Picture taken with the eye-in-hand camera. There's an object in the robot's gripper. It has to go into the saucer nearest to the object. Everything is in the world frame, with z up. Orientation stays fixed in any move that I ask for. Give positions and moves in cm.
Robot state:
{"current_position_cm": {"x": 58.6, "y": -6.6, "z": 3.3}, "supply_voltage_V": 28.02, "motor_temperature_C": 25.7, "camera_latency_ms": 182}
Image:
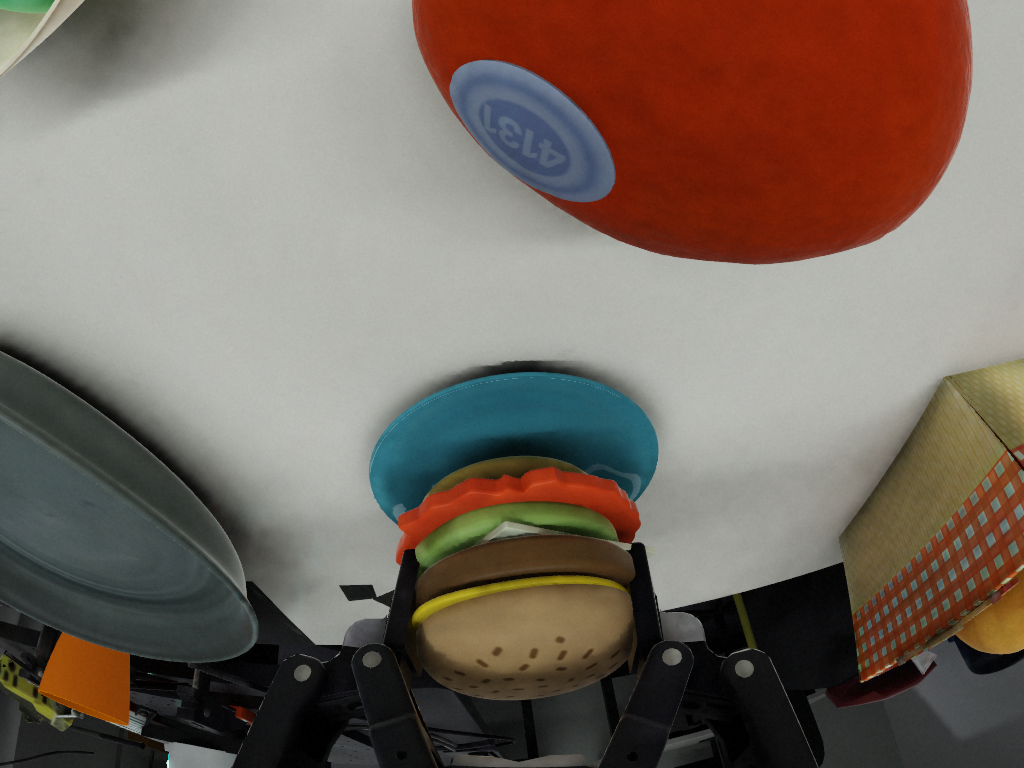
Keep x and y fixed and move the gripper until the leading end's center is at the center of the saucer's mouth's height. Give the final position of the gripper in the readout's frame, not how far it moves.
{"x": 58.6, "y": -6.6, "z": 3.0}
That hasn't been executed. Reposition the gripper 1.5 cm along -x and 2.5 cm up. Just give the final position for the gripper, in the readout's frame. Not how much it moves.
{"x": 57.1, "y": -6.6, "z": 5.8}
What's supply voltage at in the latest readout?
28.02 V
